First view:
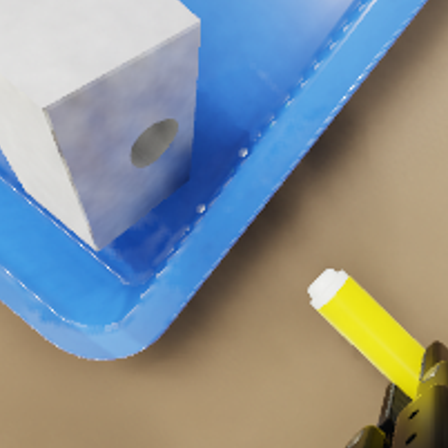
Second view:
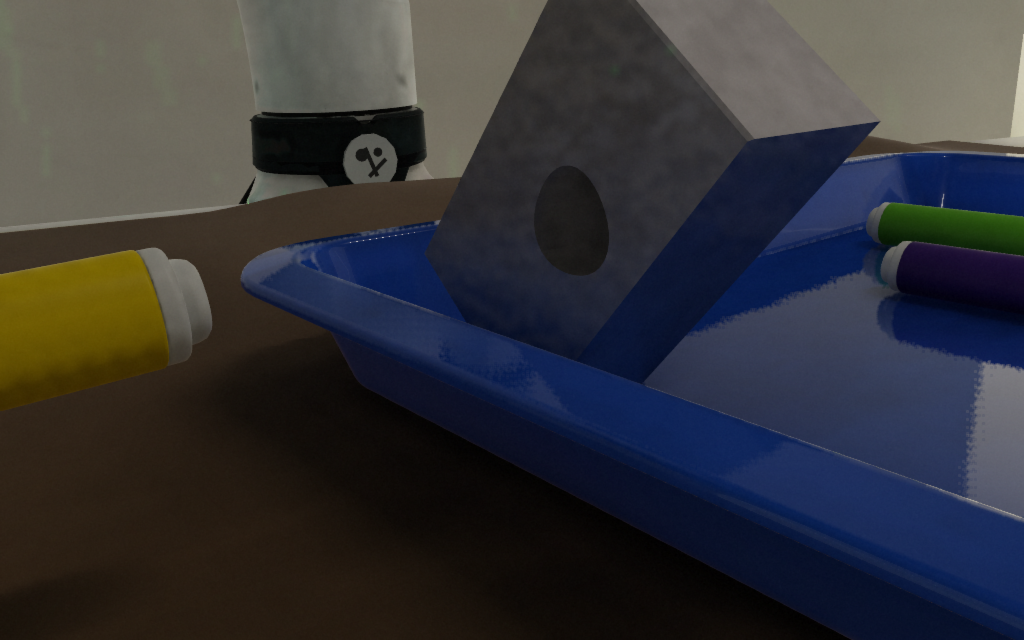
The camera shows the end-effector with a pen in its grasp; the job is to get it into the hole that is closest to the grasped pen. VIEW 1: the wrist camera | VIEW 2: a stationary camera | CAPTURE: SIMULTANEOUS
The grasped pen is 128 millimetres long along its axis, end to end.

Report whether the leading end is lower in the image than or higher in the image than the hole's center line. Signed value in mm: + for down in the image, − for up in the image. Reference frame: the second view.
0.6

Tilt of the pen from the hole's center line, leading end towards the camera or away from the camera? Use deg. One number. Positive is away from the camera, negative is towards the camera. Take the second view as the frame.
-4

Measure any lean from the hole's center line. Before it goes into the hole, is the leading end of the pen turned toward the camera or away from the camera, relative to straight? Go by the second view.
toward

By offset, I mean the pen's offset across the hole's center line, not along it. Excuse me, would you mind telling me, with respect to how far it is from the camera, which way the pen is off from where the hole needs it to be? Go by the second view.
Too near the camera

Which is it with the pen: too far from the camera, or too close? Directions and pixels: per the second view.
Too close to the camera, 1.6 mm.
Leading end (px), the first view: (317, 279)
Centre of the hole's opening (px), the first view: (154, 143)
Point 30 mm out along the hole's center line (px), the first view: (226, 206)
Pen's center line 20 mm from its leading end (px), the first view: (361, 321)
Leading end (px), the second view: (200, 299)
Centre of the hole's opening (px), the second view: (569, 223)
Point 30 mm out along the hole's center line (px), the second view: (429, 250)
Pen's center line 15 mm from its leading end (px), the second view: (78, 327)
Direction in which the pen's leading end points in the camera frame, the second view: [0.81, -0.24, 0.53]
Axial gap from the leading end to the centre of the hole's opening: 67.2 mm
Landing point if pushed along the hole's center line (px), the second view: (576, 225)
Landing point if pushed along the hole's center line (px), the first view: (157, 139)

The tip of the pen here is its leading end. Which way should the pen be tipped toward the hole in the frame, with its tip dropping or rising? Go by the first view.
dropping

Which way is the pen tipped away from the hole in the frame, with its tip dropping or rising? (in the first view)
rising
